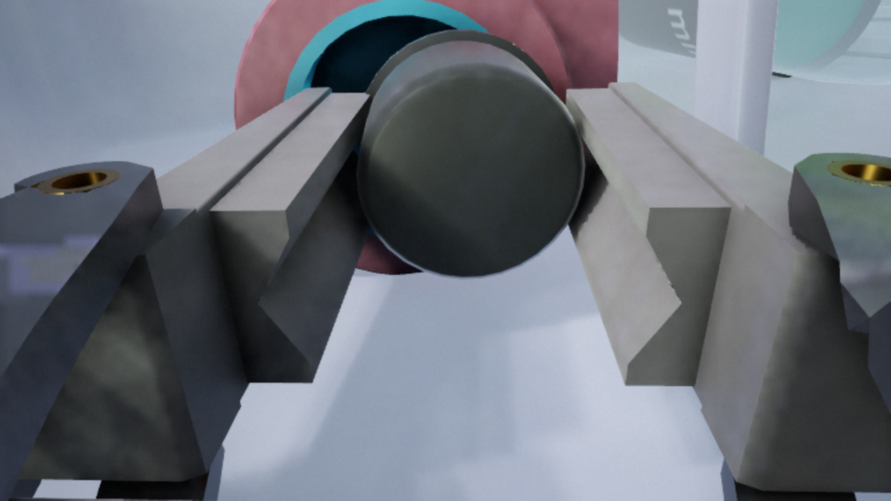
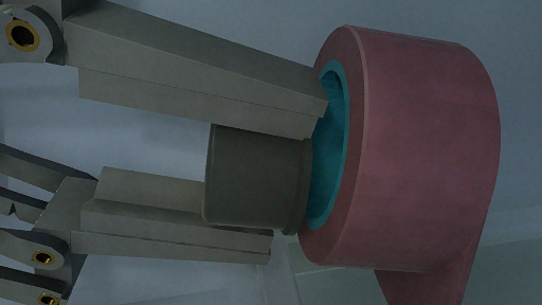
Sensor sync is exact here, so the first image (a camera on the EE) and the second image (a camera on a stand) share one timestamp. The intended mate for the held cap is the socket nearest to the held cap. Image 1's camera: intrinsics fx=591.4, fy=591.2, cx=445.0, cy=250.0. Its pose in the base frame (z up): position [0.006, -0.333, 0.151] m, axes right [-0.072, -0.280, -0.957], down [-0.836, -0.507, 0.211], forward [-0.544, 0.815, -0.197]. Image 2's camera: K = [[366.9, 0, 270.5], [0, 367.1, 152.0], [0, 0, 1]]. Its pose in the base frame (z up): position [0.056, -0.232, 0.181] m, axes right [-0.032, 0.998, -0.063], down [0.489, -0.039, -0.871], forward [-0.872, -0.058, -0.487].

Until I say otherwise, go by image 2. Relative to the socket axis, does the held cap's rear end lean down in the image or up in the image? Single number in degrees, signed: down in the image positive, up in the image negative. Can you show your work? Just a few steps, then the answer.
Leading end at [295, 171]
20 mm back along its center line: [228, 164]
If it were straight, that would be at [228, 164]
The difference has a component of 0.4 px down in the image
At about 3.43 px/mm, that's 0.4 / 3.43 = 0.1 mm
Its rear end leans asin(0.1 / 20) = 0° that way
So: 0
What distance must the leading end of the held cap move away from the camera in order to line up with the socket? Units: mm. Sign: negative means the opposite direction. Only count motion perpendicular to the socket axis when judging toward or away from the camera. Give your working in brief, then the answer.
Image 2: leading end at [295, 171], socket at [319, 144]
Image 1: leading end at [459, 135], socket at [406, 130]
Let g be the gap along the axis, d the offset away from image 2's camera, and s the offset downward in image 2
s ≈ 8.5 mm
In image 2 it looks 5.9 mm out along the axis: 0.97 g + 0.26 d - 0.01 s = 5.9
In image 1 it looks 0.5 mm out along the axis: 0.27 g + 0.76 d - 0.59 s = 0.5
Solving: g = 4.7 mm, d = 5.6 mm
So: -5.6
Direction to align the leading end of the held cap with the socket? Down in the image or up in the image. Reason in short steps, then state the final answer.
Leading end at [295, 171], socket at [319, 144]
Gap along the axis ≈ 4.7 mm
Pushed straight in, it lands at [311, 173]
Its miss has a component of 28.8 px down in the image
Scale that way ≈ 3.41 px/mm
Offset = 28.8 / 3.41 = 8.4 mm
So: up
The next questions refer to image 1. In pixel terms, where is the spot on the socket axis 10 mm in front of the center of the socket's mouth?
[406, 146]
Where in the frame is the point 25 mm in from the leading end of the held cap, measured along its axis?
[472, 182]
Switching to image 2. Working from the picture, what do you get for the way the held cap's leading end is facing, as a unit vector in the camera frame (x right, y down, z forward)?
[0.99, 0.10, 0.13]
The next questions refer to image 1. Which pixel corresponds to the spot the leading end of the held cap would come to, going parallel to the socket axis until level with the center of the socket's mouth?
[457, 128]
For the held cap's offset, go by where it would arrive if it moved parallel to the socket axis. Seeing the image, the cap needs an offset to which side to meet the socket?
The left
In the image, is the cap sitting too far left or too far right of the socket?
Right
